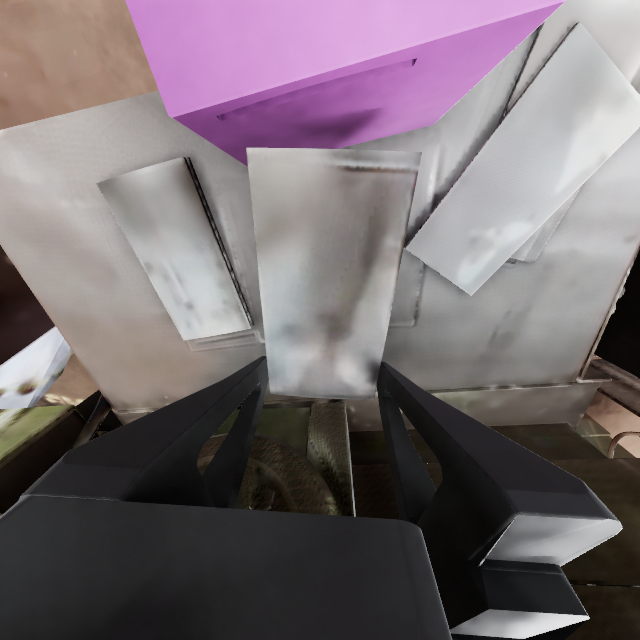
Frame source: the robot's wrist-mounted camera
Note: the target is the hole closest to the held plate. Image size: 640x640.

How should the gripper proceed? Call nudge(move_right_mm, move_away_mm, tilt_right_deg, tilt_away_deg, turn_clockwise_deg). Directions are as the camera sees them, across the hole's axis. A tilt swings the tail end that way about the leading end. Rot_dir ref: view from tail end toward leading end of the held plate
nudge(-4.2, -4.0, 13, 0, 0)
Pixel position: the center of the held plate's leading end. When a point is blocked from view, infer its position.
x=333, y=150
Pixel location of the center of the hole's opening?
x=311, y=90
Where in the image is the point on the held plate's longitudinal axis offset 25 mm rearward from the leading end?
x=329, y=229
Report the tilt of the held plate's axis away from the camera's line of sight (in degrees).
77
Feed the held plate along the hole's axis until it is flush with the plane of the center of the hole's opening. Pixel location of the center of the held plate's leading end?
x=325, y=93
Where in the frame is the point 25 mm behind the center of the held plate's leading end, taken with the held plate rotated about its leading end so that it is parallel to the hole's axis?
x=343, y=228
